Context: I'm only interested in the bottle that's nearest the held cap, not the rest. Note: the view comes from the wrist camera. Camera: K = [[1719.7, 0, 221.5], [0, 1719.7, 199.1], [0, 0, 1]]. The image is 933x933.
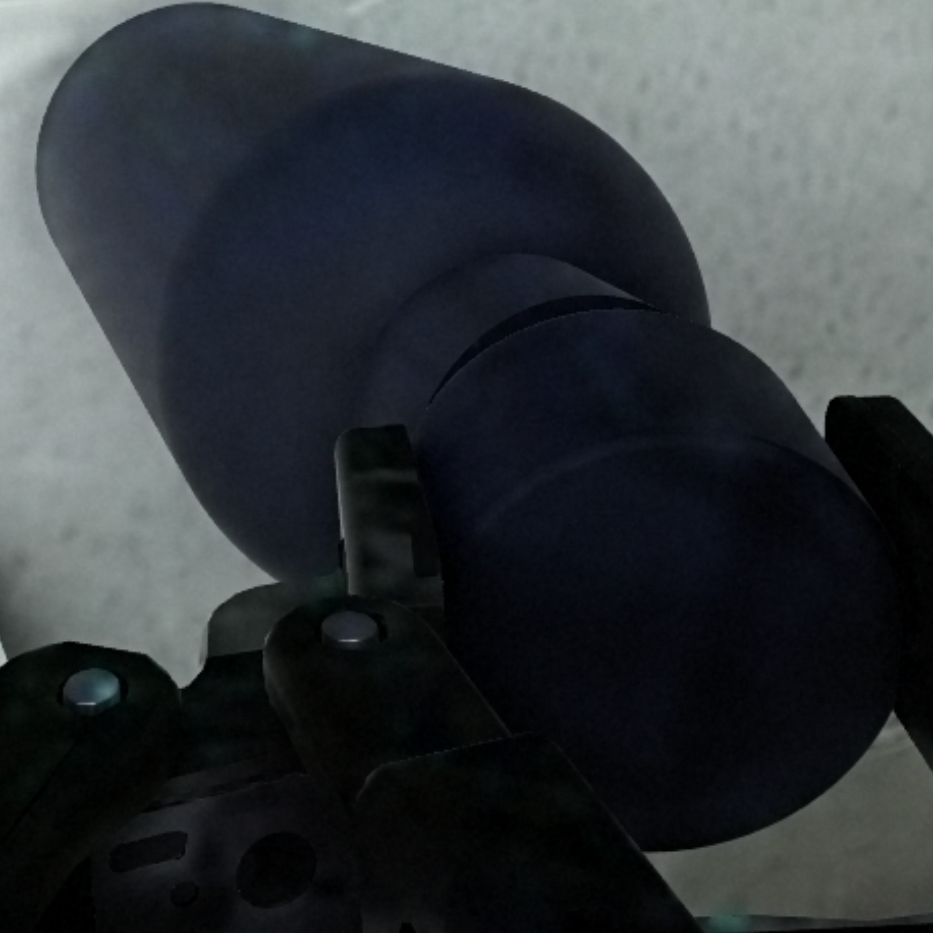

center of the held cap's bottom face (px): (604, 499)
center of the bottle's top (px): (579, 466)
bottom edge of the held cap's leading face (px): (589, 679)
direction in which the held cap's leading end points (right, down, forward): [0.01, -0.32, 0.95]
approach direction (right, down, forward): [-0.20, -0.17, 0.97]
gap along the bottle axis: 5.5 mm
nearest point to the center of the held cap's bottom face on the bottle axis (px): (601, 483)
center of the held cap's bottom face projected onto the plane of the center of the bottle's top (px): (582, 482)
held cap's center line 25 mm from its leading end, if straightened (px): (723, 596)

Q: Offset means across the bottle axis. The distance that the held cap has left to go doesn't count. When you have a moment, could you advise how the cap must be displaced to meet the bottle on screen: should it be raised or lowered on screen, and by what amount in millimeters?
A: Raised, 1.7 mm

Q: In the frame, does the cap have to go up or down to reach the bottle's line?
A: It has to go up in the frame.

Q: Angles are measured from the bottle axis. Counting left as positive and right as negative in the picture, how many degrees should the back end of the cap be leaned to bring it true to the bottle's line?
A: -12°

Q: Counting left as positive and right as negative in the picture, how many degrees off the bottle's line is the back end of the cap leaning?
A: 12°

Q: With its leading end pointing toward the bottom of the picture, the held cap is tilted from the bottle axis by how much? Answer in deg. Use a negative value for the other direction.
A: -9
